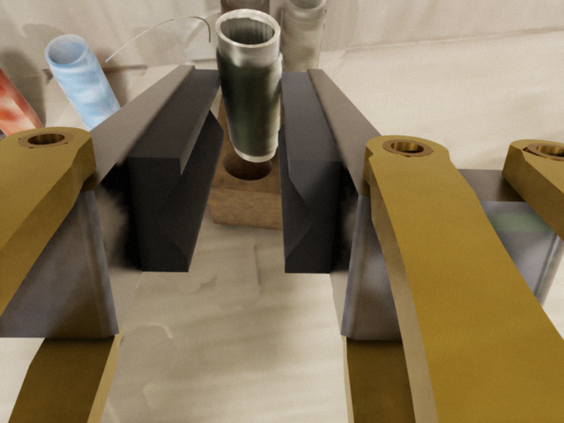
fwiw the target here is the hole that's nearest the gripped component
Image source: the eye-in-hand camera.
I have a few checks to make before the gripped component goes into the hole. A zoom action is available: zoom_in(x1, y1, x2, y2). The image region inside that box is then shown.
zoom_in(110, 0, 370, 260)
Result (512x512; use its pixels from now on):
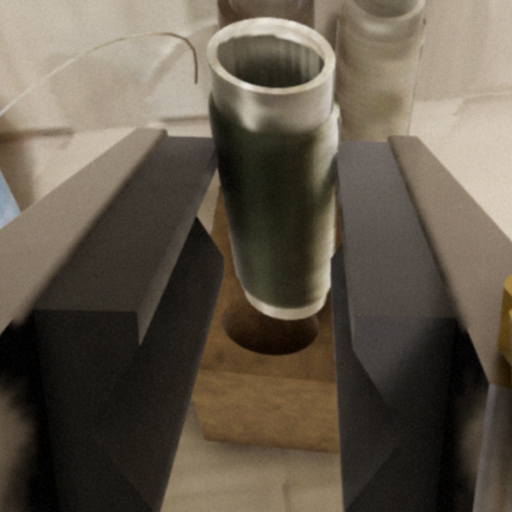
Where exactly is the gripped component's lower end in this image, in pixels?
(285, 290)
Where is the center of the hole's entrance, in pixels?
(270, 322)
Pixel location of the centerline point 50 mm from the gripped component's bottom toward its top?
(274, 123)
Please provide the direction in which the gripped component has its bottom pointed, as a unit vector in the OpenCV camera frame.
[-0.03, 0.30, 0.95]
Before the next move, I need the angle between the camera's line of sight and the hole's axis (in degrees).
29.7°
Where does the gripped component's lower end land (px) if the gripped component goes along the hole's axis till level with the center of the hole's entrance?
(286, 302)
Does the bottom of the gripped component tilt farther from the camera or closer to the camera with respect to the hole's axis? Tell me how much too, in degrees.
farther, 5.9°
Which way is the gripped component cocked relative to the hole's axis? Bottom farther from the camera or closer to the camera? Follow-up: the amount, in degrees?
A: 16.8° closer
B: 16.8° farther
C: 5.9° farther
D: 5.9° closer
C
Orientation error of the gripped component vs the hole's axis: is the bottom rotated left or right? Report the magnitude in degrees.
right, 0.7°
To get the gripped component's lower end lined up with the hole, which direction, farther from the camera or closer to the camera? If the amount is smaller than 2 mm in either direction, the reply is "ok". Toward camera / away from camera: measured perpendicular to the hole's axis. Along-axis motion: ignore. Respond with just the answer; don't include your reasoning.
closer
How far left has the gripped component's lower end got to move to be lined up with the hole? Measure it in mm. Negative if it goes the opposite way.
3.2
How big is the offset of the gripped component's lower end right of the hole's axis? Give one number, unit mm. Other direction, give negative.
3.2
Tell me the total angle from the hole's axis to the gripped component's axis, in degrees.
6.0°
